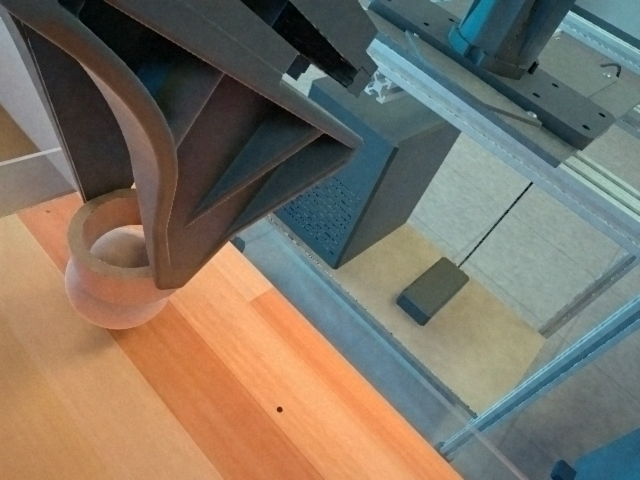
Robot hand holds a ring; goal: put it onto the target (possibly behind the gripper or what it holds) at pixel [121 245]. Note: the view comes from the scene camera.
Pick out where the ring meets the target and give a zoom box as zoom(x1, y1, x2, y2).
zoom(40, 180, 230, 370)
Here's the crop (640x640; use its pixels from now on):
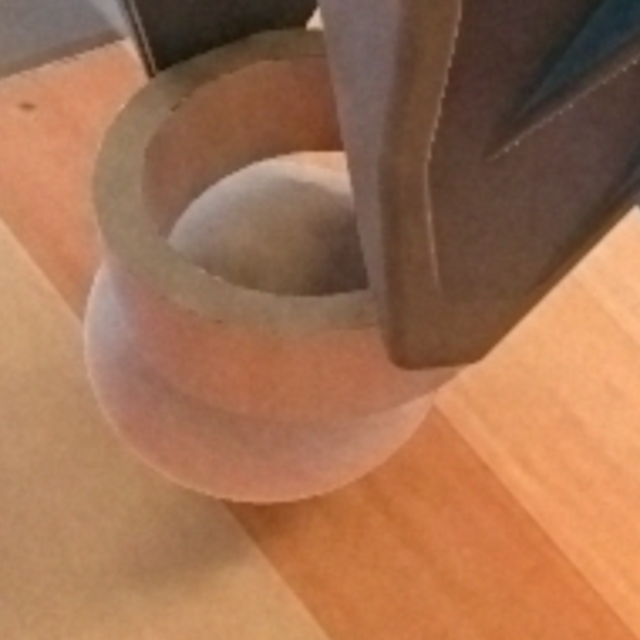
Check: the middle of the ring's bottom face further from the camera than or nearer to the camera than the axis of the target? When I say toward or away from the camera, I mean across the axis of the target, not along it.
Nearer
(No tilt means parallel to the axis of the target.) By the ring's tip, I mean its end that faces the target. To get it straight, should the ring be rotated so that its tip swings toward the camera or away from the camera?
Toward the camera
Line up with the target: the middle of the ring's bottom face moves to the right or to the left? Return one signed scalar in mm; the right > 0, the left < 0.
-5.0
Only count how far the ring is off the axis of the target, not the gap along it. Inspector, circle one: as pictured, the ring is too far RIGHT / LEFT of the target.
Right
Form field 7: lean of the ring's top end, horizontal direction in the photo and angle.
Left, 4°
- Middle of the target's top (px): (276,221)
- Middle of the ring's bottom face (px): (324,261)
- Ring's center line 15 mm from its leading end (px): (318,171)
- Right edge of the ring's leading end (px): (519,256)
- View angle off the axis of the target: 41 degrees
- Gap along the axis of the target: 3.1 mm
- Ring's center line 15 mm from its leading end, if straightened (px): (328,168)
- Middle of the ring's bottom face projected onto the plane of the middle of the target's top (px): (323,279)
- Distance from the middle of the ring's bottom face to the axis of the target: 9.7 mm
